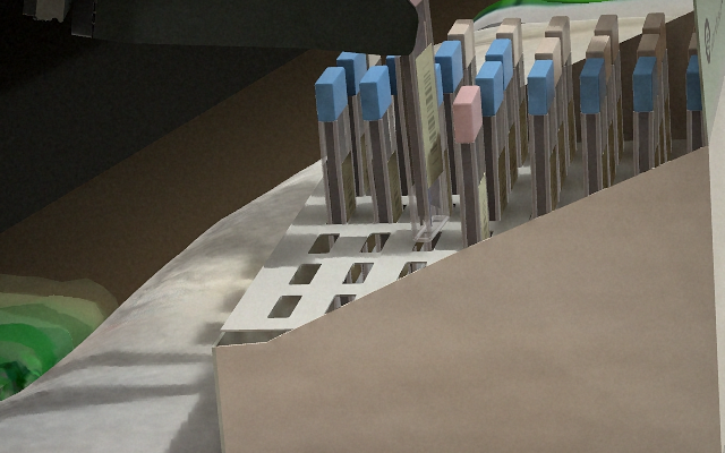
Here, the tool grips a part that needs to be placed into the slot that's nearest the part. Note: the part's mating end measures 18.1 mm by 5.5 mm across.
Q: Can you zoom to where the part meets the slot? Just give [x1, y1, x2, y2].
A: [220, 0, 570, 350]
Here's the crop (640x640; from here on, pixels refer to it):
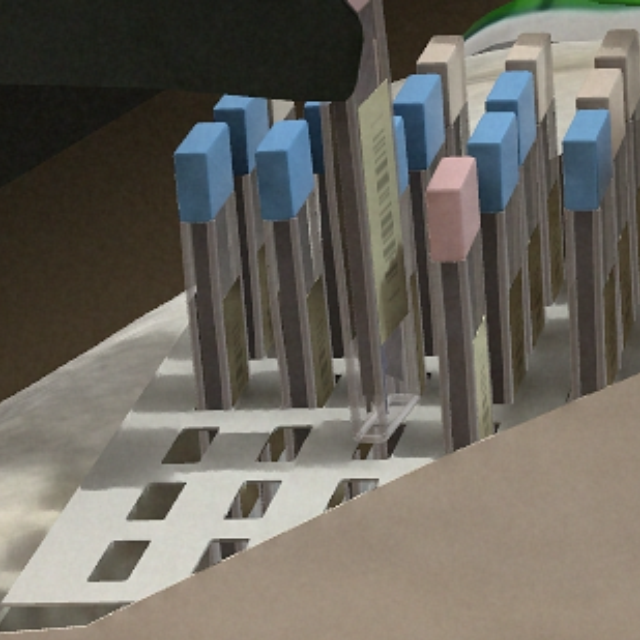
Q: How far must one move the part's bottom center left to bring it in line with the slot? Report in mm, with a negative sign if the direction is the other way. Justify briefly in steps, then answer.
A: Bottom at (388, 421), slot at (378, 441)
Gap along the axis ≈ 3.6 mm
Pushed straight in, it lands at (389, 444)
Its miss has a component of 10.6 px right
Scale that way ≈ 6.85 px/mm
Offset = 10.6 / 6.85 = 1.5 mm
Answer: 1.5
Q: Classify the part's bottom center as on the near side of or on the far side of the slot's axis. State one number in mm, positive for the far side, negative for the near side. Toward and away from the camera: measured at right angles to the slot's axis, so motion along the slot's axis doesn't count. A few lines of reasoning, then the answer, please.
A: Bottom at (388, 421), slot at (378, 441)
Gap along the axis ≈ 3.6 mm
Pushed straight in, it lands at (389, 444)
Its miss has a component of 3.7 px to the near side
Scale that way ≈ 2.04 px/mm
Offset = 3.7 / 2.04 = 1.8 mm
Answer: -1.8
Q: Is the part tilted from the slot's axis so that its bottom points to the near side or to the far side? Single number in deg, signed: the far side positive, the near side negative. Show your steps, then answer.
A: If it were straight, the part would be seen about 73° from end-on
It's seen about 70° from end-on
Its top leans 73 - 70 = 3° to the near side, so its bottom points to the far side
Answer: 3
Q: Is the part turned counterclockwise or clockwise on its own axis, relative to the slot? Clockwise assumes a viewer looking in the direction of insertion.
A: Clockwise
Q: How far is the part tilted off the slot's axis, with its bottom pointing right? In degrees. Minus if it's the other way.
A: 1
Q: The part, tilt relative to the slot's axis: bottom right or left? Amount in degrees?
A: 1° right
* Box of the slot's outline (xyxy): [351, 423, 405, 460]
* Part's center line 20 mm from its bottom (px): (375, 291)
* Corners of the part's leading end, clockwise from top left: (388, 399), (423, 400), (388, 444), (352, 443)
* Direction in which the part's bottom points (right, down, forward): [0.10, 0.94, 0.34]
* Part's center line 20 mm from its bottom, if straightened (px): (378, 289)
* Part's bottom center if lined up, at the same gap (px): (377, 418)
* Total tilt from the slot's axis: 3°
